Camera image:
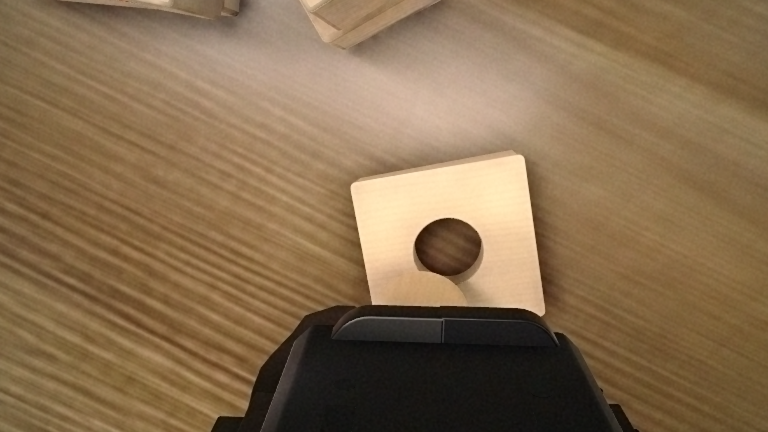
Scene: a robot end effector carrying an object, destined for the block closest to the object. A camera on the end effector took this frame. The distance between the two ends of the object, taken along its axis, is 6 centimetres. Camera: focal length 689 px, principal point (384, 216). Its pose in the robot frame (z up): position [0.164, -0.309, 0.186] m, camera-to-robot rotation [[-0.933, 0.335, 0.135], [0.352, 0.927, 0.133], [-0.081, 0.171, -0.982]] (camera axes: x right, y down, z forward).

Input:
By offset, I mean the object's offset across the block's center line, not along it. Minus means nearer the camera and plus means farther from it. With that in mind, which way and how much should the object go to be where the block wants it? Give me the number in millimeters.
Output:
-15 mm
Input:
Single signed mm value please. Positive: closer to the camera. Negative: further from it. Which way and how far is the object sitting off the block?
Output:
-15
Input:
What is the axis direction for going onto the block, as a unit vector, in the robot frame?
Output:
[0.00, 0.00, -1.00]
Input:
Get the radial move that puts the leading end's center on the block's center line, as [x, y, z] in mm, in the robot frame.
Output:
[-11.7, -11.6, 0.0]
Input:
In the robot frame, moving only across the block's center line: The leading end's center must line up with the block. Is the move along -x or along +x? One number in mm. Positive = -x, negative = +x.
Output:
12
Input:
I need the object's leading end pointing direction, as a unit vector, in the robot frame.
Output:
[0.03, -0.02, -1.00]
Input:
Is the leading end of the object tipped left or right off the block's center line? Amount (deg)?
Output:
2.1° left
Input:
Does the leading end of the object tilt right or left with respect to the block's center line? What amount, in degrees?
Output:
2.1° left
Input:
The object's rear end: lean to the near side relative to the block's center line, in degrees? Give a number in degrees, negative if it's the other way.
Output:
-0.7
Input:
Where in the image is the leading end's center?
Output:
(421, 318)
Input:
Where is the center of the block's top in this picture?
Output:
(449, 250)
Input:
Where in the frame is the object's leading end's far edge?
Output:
(419, 364)
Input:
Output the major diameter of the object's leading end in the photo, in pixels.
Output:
98
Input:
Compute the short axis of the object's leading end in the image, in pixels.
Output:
93
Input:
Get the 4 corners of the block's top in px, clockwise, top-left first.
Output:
(348, 182), (523, 152), (548, 317), (378, 341)
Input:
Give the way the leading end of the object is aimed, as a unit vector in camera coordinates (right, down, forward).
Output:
[0.04, -0.18, 0.98]
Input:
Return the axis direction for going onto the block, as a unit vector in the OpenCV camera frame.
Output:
[0.08, -0.17, 0.98]
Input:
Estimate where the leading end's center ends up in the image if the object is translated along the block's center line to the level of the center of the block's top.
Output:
(422, 305)
